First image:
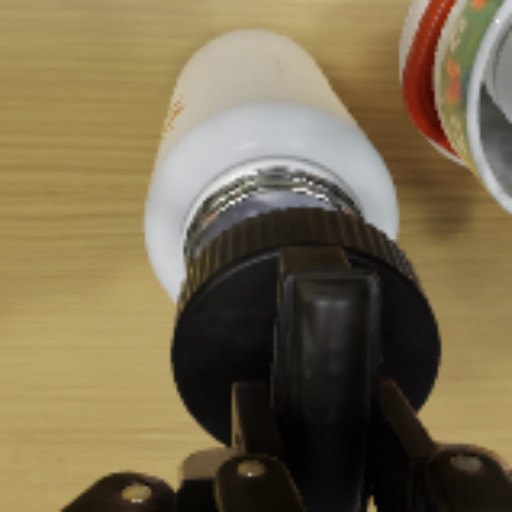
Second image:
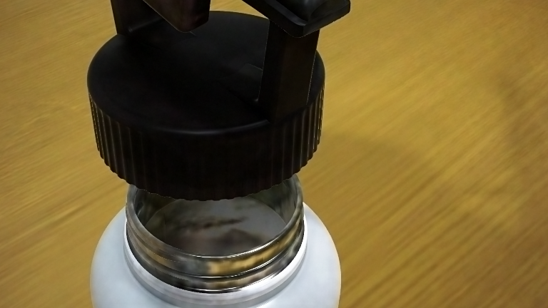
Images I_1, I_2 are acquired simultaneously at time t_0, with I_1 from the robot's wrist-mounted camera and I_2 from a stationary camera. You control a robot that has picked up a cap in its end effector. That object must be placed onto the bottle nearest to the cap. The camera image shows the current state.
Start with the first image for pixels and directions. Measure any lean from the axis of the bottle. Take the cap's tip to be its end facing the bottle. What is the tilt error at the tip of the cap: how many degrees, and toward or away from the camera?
4° toward the camera
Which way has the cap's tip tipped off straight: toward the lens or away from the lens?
Toward the lens, by 4°.
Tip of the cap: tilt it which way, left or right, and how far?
2° to the left
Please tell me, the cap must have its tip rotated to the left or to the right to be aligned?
To the left.
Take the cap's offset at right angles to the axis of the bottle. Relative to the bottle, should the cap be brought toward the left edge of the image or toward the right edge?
It should be brought toward the left edge.
